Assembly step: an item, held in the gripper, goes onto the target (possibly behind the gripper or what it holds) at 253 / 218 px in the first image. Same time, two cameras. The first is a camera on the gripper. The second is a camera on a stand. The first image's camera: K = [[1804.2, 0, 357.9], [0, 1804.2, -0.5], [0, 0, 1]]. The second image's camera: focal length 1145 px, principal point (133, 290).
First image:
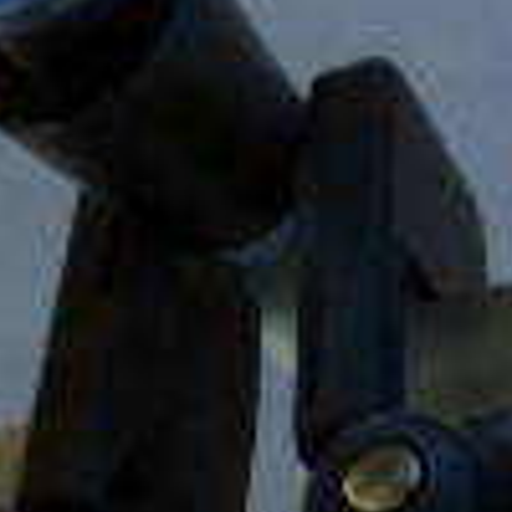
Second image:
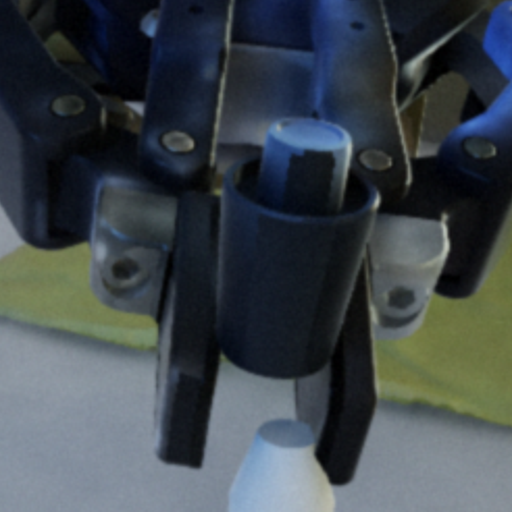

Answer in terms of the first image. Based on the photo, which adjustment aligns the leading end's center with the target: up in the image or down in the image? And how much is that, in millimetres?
up, 0.4 mm

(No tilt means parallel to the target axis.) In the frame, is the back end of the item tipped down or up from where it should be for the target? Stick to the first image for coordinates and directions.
up

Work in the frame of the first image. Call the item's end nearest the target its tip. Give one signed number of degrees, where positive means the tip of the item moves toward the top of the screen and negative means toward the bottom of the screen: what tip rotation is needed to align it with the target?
7.8

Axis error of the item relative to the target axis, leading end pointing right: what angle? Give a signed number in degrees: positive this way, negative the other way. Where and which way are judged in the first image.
4.4

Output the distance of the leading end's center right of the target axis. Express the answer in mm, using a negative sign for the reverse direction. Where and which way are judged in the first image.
3.0

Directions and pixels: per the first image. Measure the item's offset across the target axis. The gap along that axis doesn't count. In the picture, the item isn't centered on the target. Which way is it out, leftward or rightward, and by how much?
Rightward, 3.0 mm
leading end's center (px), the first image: (229, 167)
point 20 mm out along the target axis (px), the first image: (153, 132)
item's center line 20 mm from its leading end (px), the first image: (99, 34)
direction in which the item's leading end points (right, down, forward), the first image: [0.39, 0.53, 0.76]
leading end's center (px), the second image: (273, 346)
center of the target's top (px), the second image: (287, 433)
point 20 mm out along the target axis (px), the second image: (300, 297)
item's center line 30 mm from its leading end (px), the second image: (309, 136)
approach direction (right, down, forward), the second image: [-0.03, 0.92, 0.38]
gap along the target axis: 12.5 mm
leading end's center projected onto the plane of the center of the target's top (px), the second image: (266, 429)
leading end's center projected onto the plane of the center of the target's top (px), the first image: (287, 219)

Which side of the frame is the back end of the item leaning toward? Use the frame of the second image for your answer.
Right
